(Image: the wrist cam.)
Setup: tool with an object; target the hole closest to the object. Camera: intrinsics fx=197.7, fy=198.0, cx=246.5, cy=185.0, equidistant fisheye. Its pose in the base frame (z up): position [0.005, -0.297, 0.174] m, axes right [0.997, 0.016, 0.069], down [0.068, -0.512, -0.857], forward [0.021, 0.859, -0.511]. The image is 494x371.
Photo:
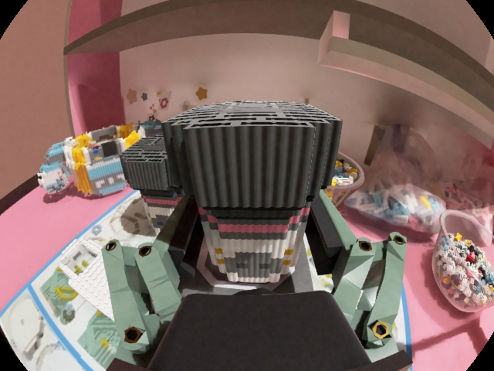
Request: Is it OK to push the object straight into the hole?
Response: Not yet. Swing the object's tail end 6 deg to the right, pivoting on its leading end. Move the object 8 mm to the left and 6 mm away from the viewer. Then slide it straight in.
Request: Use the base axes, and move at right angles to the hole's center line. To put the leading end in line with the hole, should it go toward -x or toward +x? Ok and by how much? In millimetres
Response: 7 mm -x
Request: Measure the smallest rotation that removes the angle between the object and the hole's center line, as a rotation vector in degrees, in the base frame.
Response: [1, 6, 0]
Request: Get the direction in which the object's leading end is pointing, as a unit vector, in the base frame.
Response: [0.10, -0.02, -1.00]
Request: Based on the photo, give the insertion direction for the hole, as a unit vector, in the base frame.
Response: [0.00, 0.00, -1.00]
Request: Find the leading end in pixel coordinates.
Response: x=254, y=254
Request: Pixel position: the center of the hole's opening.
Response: x=244, y=251
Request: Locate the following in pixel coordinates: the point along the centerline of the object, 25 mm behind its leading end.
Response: x=254, y=229
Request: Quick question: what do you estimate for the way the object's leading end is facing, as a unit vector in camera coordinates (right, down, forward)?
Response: [0.03, 0.87, 0.49]
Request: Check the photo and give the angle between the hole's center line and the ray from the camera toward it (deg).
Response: 40
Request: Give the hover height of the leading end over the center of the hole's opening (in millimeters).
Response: 5
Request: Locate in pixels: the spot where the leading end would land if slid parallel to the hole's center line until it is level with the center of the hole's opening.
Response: x=253, y=258
